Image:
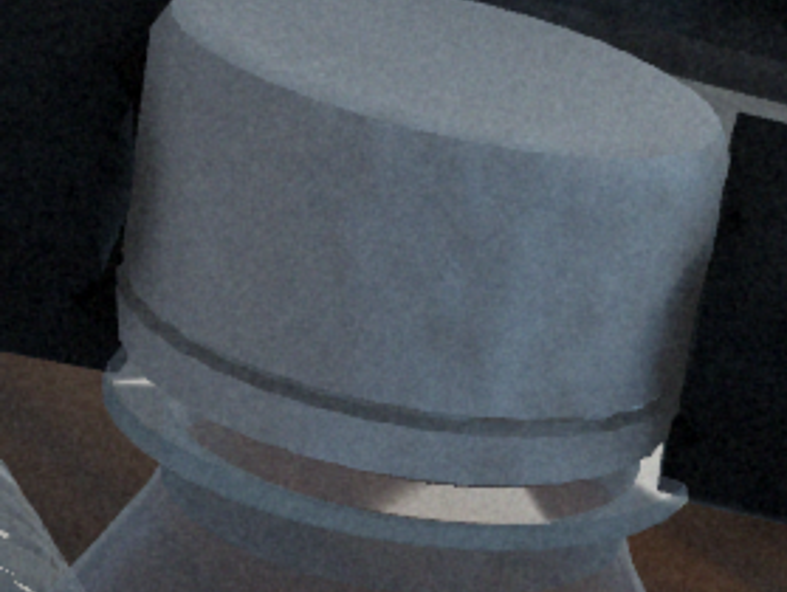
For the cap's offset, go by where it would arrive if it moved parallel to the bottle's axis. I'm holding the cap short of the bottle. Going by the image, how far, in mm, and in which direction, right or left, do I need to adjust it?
0.7 mm, right
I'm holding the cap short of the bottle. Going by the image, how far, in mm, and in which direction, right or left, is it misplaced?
0.7 mm, left
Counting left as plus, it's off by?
0.7 mm
